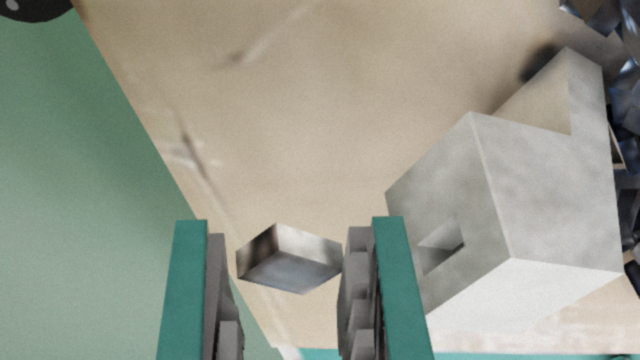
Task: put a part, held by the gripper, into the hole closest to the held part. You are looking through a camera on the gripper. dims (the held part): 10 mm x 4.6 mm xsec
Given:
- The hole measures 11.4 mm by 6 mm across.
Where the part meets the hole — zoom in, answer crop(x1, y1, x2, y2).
crop(250, 20, 590, 360)
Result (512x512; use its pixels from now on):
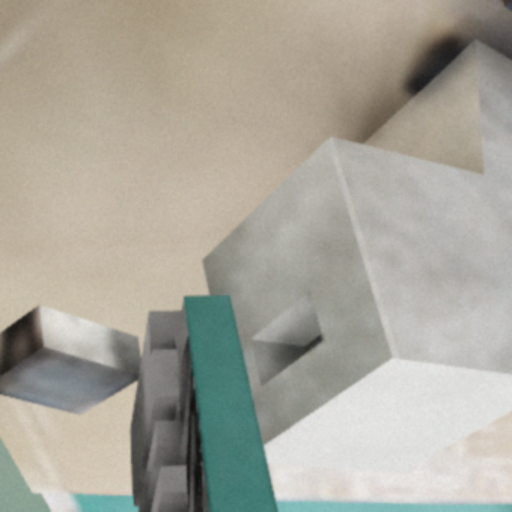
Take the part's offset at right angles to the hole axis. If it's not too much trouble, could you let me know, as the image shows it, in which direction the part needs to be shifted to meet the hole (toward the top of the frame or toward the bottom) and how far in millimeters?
Toward the top of the frame, 6.2 mm
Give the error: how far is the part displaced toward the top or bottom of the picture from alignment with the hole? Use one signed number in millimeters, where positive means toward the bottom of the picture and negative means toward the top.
+6.2 mm
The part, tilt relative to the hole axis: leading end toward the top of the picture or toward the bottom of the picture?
Down
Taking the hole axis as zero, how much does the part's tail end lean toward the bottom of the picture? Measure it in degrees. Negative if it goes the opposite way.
-8
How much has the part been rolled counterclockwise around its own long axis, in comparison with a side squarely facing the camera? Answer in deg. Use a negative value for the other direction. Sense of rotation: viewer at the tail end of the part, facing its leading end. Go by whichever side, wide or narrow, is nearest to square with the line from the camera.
+35
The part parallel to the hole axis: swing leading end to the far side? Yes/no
No
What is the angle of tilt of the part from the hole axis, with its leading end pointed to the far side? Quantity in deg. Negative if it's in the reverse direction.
+11
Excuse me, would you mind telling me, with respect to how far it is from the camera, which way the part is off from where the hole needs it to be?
Too far from the camera
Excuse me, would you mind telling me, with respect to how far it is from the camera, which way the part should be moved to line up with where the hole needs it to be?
Nearer the camera
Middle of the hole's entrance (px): (285, 339)
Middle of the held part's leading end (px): (108, 376)
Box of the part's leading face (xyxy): [75, 336, 144, 415]
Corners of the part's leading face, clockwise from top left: (75, 376), (137, 336), (144, 376), (80, 415)
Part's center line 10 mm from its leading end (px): (33, 354)
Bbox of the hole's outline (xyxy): [250, 290, 323, 386]
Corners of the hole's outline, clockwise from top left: (250, 339), (310, 290), (323, 340), (261, 386)
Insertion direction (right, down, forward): [0.88, 0.15, 0.46]
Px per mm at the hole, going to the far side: 5.6
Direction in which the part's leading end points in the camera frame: [0.74, 0.29, 0.60]
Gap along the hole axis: 18.9 mm
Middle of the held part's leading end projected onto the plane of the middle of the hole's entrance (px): (255, 392)
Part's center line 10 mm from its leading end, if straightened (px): (21, 366)
